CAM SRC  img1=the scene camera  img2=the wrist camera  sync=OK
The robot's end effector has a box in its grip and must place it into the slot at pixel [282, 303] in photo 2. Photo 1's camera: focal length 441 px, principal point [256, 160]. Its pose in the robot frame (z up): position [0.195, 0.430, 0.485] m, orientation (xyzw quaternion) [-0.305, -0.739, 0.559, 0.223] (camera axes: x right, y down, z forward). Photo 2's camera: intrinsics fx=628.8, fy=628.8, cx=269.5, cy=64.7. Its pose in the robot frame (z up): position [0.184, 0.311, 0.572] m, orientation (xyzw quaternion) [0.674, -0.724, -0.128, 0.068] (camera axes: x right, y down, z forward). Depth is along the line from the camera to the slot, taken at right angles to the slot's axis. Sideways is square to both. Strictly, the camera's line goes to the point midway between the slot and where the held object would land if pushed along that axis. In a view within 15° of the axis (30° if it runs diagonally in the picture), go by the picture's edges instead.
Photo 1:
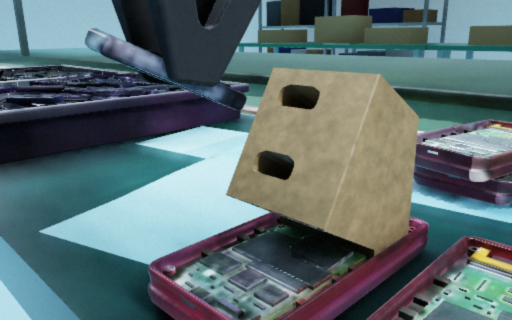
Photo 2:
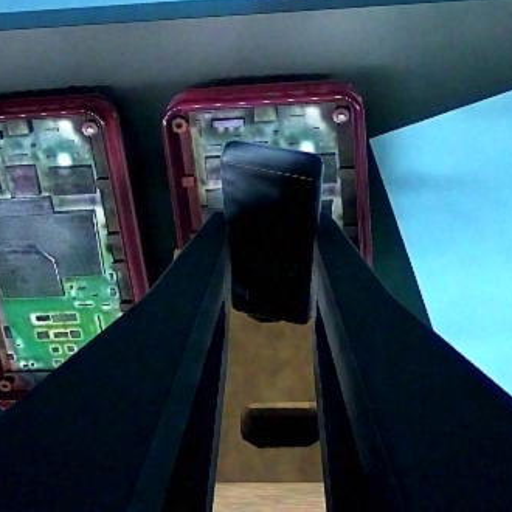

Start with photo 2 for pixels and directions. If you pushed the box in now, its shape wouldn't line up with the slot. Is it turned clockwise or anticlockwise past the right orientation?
It's turned clockwise past it.
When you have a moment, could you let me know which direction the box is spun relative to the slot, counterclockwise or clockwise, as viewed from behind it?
Clockwise
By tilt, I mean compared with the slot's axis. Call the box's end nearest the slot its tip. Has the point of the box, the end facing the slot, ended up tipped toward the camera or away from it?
Toward the camera
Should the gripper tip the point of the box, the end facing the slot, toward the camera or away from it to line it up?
Away from it
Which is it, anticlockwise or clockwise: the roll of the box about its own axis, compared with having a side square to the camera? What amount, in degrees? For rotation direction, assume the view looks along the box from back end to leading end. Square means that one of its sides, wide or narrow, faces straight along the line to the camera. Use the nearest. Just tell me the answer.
13 degrees clockwise
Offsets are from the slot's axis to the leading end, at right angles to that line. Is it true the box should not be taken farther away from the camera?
No
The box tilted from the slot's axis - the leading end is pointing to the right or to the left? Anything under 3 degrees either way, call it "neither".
Left
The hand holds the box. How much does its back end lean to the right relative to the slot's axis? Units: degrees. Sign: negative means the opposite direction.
8
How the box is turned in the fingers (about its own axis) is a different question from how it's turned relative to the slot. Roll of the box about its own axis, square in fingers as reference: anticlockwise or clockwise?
Clockwise
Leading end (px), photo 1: [233, 98]
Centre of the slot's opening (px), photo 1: [273, 164]
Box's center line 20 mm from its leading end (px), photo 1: [180, 76]
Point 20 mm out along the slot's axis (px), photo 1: [237, 145]
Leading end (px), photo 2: [271, 308]
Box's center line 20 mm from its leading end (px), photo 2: [271, 252]
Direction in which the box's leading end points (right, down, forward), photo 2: [0.00, 0.76, 0.65]
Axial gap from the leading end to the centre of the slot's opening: 28.3 mm
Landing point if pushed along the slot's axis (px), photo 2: [286, 358]
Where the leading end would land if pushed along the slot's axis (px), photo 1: [283, 130]
